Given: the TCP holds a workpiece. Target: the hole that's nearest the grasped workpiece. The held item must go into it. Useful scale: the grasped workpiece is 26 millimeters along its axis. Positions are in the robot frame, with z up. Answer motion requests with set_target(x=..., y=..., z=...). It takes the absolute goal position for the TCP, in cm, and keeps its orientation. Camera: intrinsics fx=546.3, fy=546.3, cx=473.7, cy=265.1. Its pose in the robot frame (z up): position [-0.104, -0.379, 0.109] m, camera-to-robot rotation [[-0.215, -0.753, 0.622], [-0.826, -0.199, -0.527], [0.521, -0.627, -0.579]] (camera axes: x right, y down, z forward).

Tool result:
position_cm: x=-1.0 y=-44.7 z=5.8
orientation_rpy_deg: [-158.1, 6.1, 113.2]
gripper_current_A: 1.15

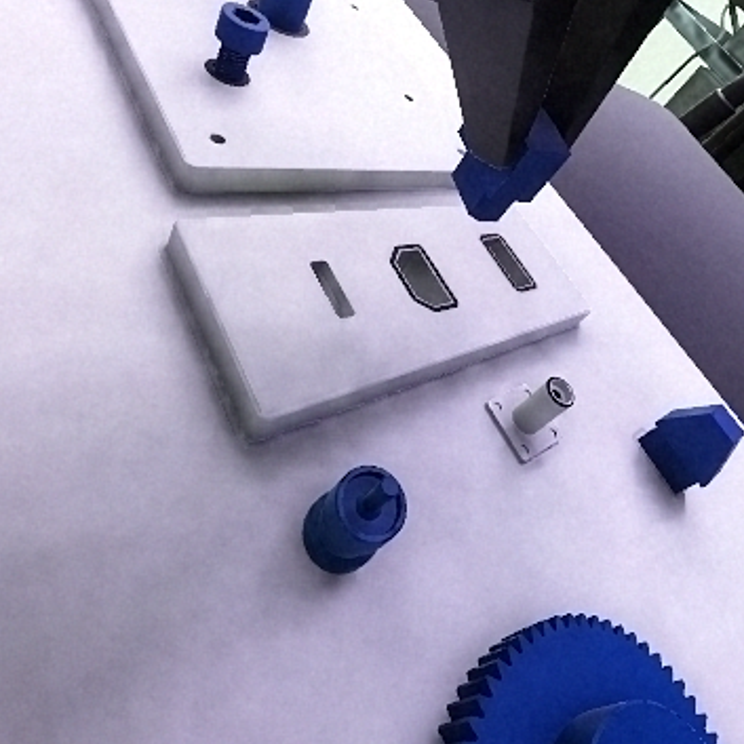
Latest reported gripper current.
1.15 A

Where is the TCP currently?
x=-1.0 y=-44.7 z=5.8

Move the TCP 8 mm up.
set_target(x=-1.0, y=-44.7, z=6.6)

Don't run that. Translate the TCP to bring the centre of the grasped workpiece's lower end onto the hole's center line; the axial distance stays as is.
set_target(x=-1.5, y=-44.6, z=5.8)
